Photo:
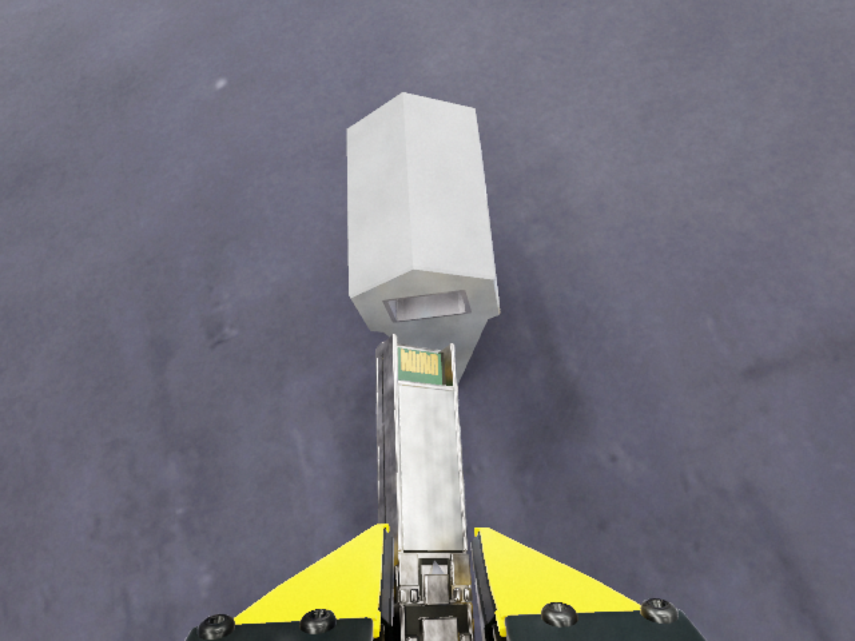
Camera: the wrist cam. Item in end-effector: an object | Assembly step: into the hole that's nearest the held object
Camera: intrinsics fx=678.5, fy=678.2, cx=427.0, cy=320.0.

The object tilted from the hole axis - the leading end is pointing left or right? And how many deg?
Right, 0.9°

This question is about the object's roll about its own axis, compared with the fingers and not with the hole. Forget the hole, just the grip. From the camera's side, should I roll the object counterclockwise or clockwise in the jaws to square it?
counterclockwise

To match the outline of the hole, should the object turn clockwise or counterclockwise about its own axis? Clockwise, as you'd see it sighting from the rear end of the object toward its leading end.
Counterclockwise

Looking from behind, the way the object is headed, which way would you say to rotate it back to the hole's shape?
Counterclockwise.

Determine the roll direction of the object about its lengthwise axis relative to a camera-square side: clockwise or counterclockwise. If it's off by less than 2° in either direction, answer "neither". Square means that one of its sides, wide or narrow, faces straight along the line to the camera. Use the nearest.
Clockwise

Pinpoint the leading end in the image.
(415, 343)

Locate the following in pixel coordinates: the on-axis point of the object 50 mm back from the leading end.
(426, 620)

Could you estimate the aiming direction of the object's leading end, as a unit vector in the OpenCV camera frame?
[-0.04, -0.91, 0.42]

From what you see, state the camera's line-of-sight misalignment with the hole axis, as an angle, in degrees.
63.9°

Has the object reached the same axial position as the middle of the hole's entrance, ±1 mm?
No

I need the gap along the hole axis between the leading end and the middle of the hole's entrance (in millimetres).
8 mm

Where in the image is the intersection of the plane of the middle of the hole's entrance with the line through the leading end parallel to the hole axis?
(412, 306)
